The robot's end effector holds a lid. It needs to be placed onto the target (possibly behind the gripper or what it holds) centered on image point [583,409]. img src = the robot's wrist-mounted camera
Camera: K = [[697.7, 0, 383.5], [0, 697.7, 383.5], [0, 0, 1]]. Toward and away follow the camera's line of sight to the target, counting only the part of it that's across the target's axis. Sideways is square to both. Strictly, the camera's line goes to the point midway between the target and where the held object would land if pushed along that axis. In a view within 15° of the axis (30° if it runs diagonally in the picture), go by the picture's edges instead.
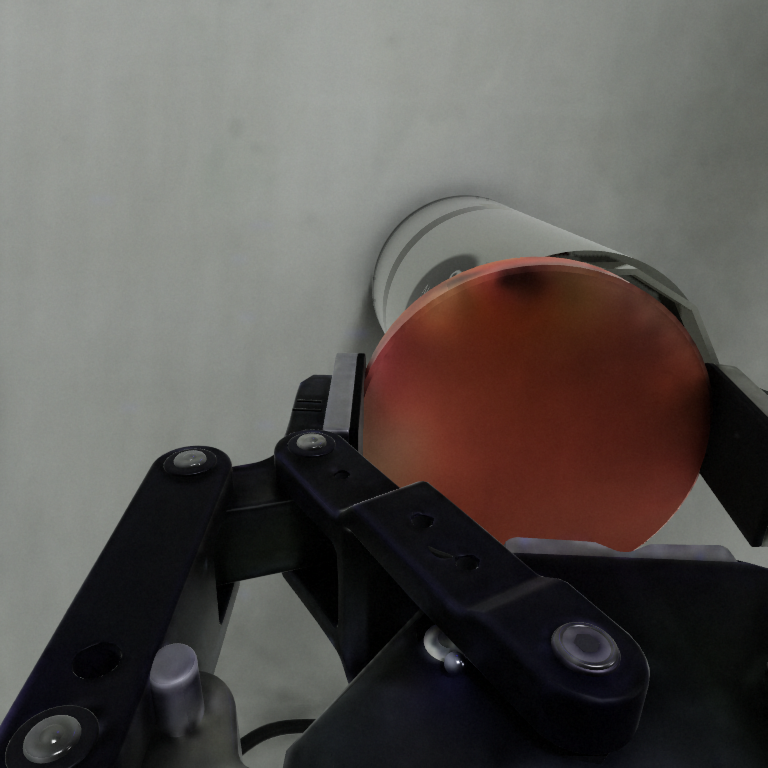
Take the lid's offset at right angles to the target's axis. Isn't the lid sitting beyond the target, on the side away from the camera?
No
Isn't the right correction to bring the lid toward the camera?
No
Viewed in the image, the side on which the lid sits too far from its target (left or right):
Left
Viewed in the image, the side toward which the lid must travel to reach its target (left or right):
Right
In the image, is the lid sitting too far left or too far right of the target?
Left
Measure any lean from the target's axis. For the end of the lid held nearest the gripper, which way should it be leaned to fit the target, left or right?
right
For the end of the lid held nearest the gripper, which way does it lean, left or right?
left
